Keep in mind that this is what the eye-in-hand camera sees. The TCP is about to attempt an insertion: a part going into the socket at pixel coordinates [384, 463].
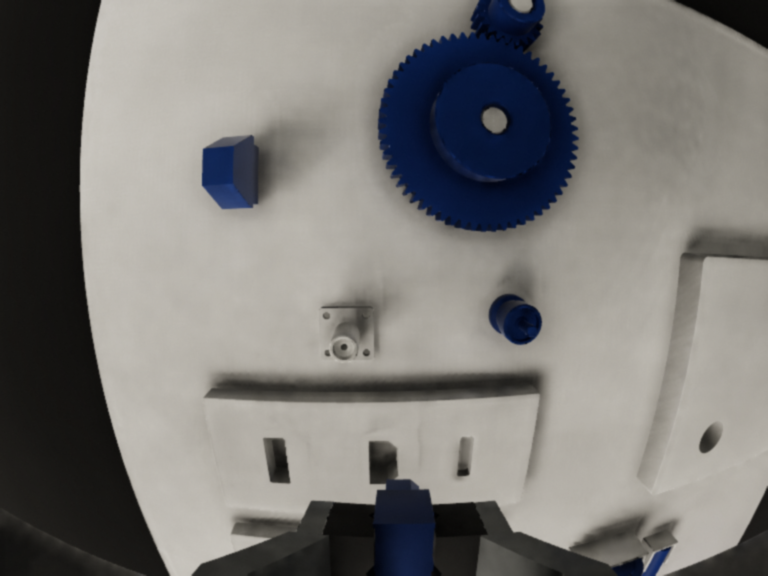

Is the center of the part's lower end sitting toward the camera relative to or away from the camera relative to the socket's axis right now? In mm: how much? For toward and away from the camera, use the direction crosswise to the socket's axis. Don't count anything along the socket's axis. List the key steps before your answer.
Leading end at (402, 507), socket at (384, 463)
Gap along the axis ≈ 34.9 mm
Pushed straight in, it lands at (394, 438)
Its miss has a component of 24.0 px toward the camera
Scale that way ≈ 2.39 px/mm
Offset = 24.0 / 2.39 = 10.0 mm
So: toward, 10.0 mm

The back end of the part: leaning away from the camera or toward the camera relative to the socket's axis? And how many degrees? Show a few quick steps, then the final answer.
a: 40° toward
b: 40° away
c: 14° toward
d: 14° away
If it were straight, the part would be seen about 42° from end-on
It's seen about 28° from end-on
Its back end leans 42 - 28 = 14° toward the camera, so its leading end points away from the camera
So: c

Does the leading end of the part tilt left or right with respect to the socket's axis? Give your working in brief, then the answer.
Leading end at (402, 507)
20 mm back along its center line: (403, 549)
If it were straight, that would be at (408, 564)
The difference has a component of 4.5 px left
At about 4.7 px/mm, that's 4.5 / 4.7 = 1.0 mm
Its back end leans asin(1.0 / 20) = 3° that way, so its leading end points right
So: right

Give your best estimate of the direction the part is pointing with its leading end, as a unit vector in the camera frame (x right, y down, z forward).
[0.03, 0.07, 1.00]
